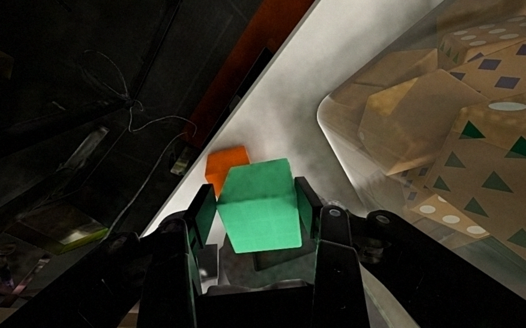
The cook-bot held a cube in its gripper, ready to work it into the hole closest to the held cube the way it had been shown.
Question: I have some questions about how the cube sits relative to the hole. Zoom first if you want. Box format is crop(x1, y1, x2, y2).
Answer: crop(180, 148, 360, 328)
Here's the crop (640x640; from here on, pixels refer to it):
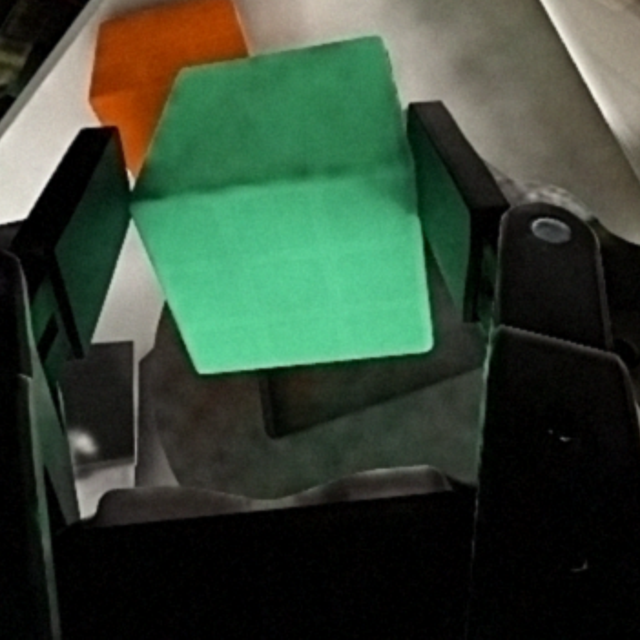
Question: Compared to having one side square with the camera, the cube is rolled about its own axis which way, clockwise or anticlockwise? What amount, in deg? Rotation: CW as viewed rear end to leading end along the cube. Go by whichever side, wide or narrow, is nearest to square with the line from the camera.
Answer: 14° clockwise
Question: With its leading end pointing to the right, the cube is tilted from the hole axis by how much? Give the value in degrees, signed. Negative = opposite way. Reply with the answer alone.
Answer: -5
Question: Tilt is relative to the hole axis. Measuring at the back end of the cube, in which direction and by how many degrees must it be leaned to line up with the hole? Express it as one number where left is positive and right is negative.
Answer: +5°
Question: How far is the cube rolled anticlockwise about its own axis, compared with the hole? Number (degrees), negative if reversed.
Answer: -12
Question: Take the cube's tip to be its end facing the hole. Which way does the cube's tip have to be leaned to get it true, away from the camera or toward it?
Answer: Away
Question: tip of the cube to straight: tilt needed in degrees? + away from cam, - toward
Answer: +4°
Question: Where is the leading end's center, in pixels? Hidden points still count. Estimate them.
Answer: (312, 274)
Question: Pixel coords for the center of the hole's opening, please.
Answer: (351, 300)
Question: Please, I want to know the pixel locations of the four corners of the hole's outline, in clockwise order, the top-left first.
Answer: (240, 255), (415, 194), (500, 360), (265, 443)
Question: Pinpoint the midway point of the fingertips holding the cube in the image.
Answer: (266, 143)
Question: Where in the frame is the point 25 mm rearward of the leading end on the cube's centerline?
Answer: (293, 212)
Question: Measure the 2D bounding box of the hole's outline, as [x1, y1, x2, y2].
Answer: [240, 194, 500, 443]
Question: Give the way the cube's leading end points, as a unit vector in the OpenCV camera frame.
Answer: [0.21, 0.85, 0.48]
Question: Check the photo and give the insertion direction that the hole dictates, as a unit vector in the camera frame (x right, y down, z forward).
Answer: [0.27, 0.79, 0.55]
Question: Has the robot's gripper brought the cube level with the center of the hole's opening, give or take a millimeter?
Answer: no
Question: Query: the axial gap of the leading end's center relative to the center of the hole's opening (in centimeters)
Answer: 1.8
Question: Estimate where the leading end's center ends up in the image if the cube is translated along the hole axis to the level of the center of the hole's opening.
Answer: (326, 307)
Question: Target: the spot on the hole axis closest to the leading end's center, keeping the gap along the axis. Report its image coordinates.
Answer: (338, 266)
